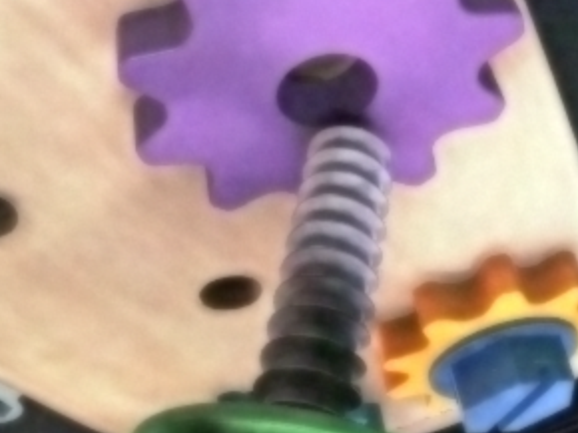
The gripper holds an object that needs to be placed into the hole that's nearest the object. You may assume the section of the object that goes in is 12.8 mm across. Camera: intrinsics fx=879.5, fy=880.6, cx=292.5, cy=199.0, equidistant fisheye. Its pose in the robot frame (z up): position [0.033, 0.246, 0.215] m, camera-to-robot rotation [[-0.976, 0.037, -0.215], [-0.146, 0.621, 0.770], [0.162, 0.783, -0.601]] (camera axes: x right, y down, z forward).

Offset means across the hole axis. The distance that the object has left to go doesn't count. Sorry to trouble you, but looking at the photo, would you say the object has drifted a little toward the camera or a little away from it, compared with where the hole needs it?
away
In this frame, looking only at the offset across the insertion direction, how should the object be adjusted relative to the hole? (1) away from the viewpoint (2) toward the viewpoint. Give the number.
2
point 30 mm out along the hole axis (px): [379, 290]
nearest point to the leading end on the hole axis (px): [333, 113]
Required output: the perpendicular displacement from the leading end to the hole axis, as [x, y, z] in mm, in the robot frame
[3.6, -7.6, 0.0]
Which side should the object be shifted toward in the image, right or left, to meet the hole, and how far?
Left, 0.7 mm
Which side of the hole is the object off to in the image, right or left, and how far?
Right, 0.7 mm
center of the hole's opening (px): [327, 92]
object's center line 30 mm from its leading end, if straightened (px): [401, 351]
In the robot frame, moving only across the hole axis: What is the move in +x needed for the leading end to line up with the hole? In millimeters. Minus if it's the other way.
3.6
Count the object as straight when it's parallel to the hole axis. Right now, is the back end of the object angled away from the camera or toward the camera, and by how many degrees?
Toward the camera, 8 degrees
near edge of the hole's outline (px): [318, 56]
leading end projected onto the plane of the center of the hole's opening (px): [343, 132]
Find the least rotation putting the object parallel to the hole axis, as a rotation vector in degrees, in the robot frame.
[-1, -20, 0]
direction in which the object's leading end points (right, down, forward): [0.17, -0.74, 0.65]
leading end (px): [349, 152]
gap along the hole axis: 3.7 mm
